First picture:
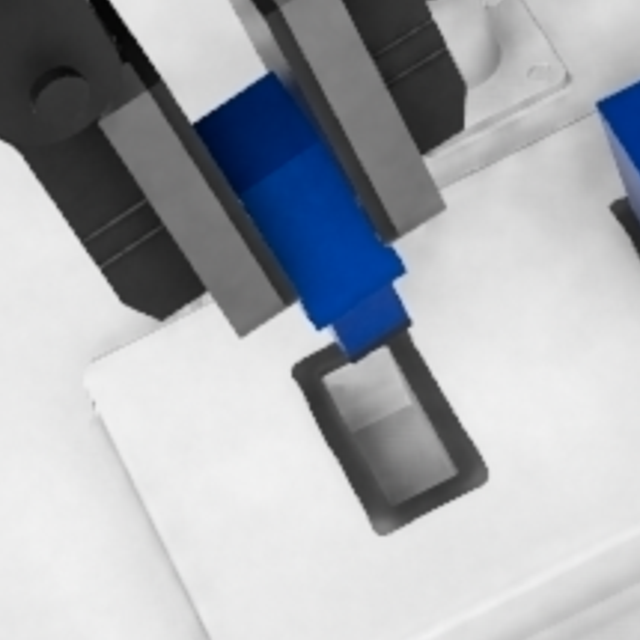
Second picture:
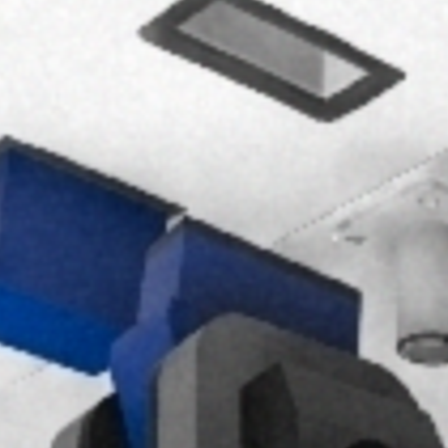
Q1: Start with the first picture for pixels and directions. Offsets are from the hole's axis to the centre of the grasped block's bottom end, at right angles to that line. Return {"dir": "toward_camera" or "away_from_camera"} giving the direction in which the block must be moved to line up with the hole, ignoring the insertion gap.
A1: {"dir": "away_from_camera"}
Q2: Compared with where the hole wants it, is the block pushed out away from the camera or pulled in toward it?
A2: Pulled in
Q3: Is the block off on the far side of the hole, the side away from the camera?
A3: No
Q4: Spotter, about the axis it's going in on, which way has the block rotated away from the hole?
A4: Counterclockwise
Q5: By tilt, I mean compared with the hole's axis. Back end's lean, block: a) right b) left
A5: b
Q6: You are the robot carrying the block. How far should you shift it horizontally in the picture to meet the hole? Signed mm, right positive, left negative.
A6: -0.7 mm
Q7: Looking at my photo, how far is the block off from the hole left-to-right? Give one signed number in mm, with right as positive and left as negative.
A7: +0.7 mm
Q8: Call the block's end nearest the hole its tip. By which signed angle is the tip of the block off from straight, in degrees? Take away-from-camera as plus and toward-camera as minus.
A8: +6°
